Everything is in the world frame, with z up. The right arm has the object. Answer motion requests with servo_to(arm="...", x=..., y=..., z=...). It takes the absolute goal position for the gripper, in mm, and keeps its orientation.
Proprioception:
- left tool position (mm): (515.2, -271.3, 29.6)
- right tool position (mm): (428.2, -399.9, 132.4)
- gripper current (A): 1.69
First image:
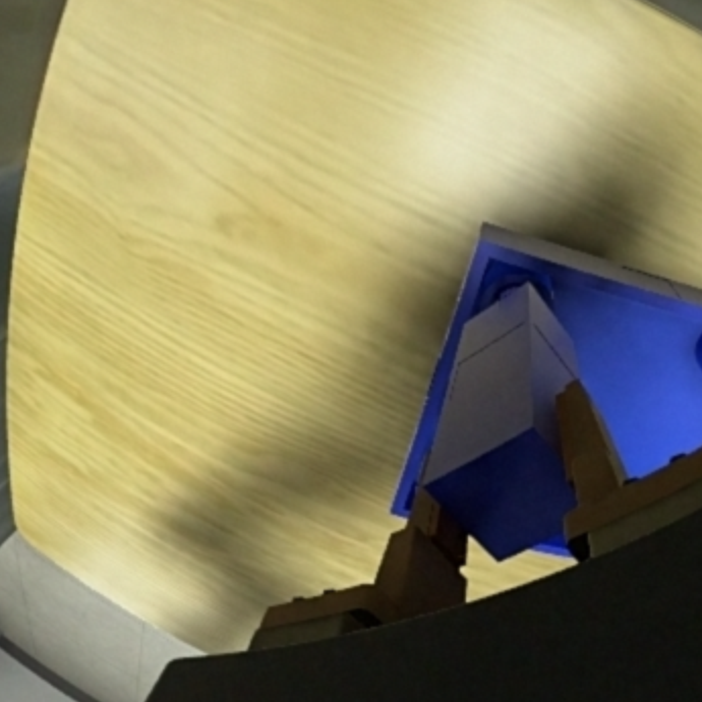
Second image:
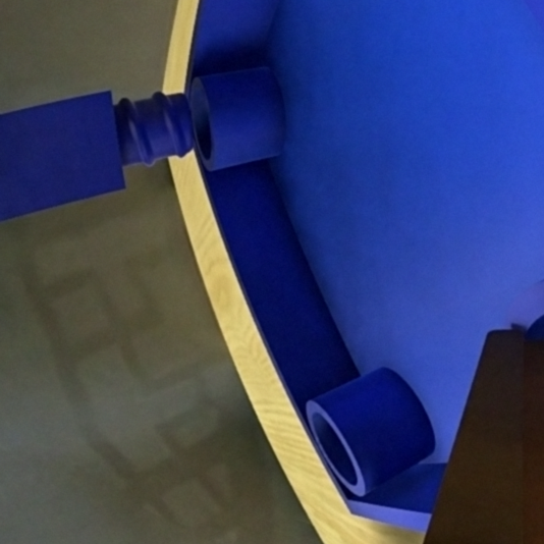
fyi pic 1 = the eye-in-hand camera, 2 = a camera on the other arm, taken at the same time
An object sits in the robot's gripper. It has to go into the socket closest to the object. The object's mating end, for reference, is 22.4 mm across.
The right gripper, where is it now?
(428.2, -399.9, 132.4)
